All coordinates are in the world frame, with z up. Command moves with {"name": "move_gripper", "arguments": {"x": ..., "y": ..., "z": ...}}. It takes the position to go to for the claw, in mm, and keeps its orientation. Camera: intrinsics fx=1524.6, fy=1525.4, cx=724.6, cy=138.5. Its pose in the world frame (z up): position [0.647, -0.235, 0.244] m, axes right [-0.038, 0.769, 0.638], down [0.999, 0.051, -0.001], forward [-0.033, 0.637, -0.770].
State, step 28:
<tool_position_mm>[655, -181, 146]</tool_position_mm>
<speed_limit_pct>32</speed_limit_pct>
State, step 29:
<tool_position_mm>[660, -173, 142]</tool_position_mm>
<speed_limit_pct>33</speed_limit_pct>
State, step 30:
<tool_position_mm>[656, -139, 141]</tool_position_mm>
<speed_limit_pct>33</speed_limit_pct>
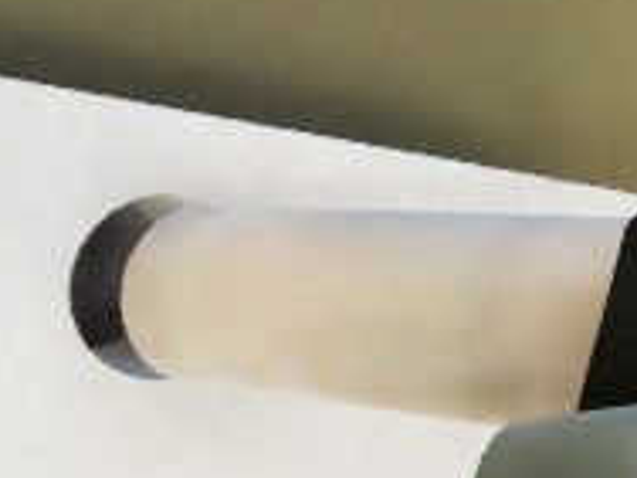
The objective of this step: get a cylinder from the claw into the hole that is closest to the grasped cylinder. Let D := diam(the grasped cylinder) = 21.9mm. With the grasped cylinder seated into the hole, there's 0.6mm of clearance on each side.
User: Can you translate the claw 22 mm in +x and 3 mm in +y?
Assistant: {"name": "move_gripper", "arguments": {"x": 678, "y": -136, "z": 141}}
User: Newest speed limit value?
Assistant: 33%
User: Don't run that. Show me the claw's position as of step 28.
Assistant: [655, -181, 146]
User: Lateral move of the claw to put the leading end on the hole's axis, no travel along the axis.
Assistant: {"name": "move_gripper", "arguments": {"x": 655, "y": -142, "z": 141}}
